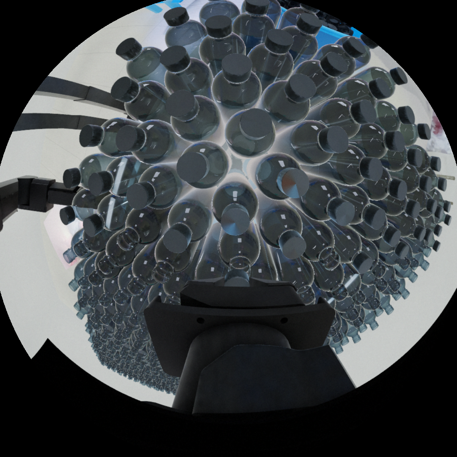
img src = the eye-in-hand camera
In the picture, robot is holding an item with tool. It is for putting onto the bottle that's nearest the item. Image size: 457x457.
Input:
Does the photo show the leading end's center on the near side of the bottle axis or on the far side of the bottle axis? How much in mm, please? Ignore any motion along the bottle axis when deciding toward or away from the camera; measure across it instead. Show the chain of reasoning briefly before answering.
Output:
Leading end at [236, 279], bottle at [240, 273]
Gap along the axis ≈ 4.9 mm
Pushed straight on, it lands at [236, 276]
Its miss has a component of 2.6 px to the far side
Scale that way ≈ 0.65 px/mm
Offset = 2.6 / 0.65 = 4.0 mm
Answer: Far side, 4.0 mm
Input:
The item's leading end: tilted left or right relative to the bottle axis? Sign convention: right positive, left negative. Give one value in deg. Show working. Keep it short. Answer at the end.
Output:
Leading end at [236, 279]
10 mm back along its center line: [236, 284]
If it were straight, that would be at [236, 285]
The difference has a component of 0.2 px right
At about 0.91 px/mm, that's 0.2 / 0.91 = 0.2 mm
Its back end leans asin(0.2 / 10) = 1° that way, so its leading end points left
Answer: -1
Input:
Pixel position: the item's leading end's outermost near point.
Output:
[236, 269]
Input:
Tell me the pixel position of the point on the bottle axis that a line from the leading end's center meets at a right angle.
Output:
[240, 276]
